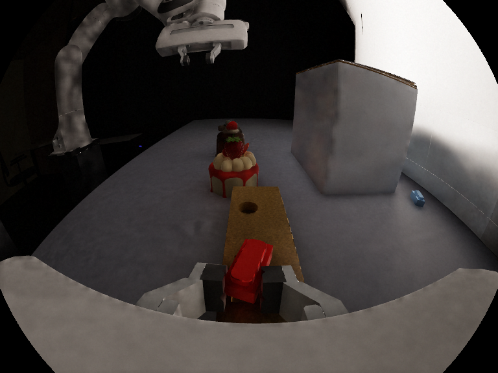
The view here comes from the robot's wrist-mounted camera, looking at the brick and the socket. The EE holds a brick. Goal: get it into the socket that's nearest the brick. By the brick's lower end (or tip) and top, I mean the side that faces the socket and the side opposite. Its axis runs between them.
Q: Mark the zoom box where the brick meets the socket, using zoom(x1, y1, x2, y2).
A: zoom(200, 220, 310, 330)
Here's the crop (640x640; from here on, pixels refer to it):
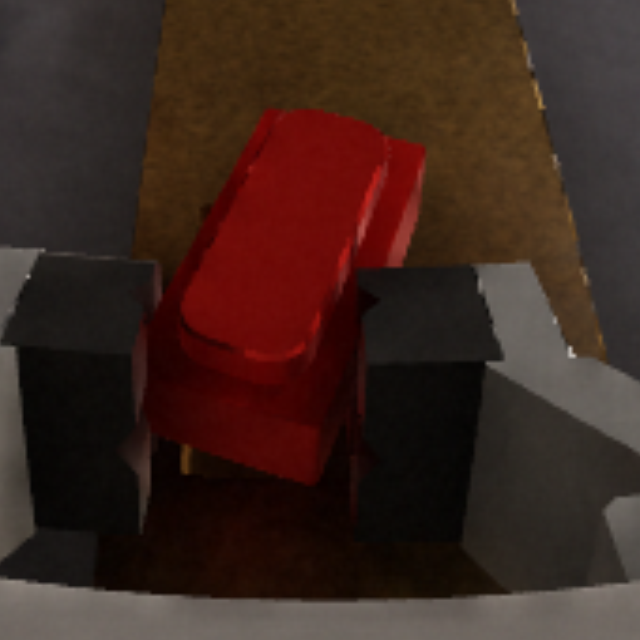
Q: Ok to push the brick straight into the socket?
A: No. Twist the brick 20° counterclockwise, as seen from its top. Move the brick 0.1 cm left and 0.4 cm farther from the camera. Then guide it straight in.
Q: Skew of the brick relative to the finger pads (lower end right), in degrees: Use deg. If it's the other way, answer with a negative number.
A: 0
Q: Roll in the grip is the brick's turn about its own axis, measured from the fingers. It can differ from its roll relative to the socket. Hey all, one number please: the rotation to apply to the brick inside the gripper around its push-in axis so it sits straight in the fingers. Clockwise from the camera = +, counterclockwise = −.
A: -19°
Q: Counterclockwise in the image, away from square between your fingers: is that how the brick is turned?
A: No
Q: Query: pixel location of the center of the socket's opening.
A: (280, 330)
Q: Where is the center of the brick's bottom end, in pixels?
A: (288, 315)
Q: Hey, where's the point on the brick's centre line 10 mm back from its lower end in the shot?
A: (289, 250)
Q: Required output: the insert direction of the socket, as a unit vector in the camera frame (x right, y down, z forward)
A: [-0.01, 0.88, 0.47]
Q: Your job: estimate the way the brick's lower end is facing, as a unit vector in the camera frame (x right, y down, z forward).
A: [-0.01, 0.88, 0.48]
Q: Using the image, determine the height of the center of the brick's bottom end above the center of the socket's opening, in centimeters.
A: 0.8
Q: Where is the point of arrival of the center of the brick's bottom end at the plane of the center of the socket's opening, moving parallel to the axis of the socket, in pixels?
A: (287, 362)
